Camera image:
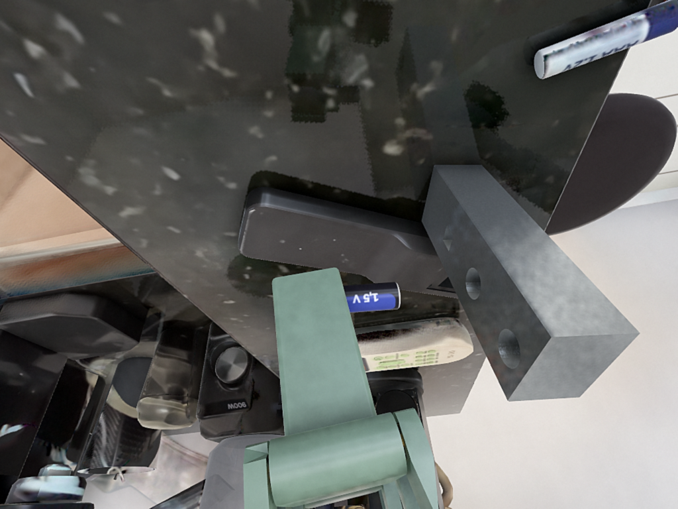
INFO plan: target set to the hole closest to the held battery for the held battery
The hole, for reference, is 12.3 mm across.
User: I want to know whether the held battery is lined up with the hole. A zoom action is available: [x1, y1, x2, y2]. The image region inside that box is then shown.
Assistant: [340, 170, 560, 390]
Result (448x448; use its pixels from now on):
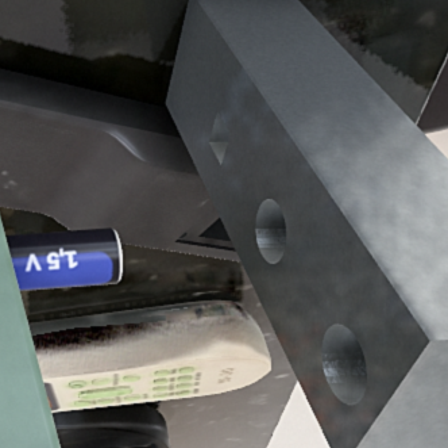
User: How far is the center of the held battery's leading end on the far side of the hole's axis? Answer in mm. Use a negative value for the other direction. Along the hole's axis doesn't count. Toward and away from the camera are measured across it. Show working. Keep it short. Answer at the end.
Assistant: Leading end at [118, 255], hole at [270, 231]
Gap along the axis ≈ 30.3 mm
Pushed straight in, it lands at [275, 250]
Its miss has a component of 4.0 px toward the camera
Scale that way ≈ 2.5 px/mm
Offset = 4.0 / 2.5 = 1.6 mm
Answer: -1.6
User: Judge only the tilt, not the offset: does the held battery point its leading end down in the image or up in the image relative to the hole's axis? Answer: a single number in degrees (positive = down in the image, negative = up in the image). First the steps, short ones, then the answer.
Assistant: Leading end at [118, 255]
10 mm back along its center line: [64, 259]
If it were straight, that would be at [64, 256]
The difference has a component of 2.3 px down in the image
At about 5.48 px/mm, that's 2.3 / 5.48 = 0.4 mm
Its rear end leans asin(0.4 / 10) = 2° that way, so its leading end points up in the image
Answer: -2
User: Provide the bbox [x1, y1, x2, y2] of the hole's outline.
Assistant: [255, 198, 286, 263]
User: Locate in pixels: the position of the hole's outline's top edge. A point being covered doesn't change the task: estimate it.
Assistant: [267, 198]
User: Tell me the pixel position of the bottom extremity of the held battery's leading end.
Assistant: [120, 283]
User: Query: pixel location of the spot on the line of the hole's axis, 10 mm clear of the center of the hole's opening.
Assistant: [219, 232]
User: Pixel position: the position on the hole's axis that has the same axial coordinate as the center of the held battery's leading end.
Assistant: [115, 235]
